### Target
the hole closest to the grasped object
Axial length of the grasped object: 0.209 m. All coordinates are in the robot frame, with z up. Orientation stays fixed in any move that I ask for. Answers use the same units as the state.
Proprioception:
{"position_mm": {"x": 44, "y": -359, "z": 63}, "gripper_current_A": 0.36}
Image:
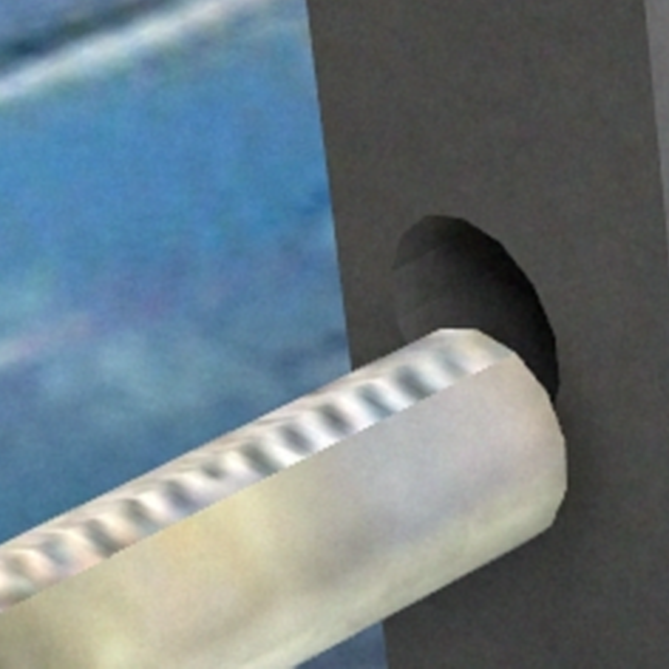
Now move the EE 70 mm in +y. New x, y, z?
{"x": 44, "y": -289, "z": 63}
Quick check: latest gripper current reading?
0.36 A
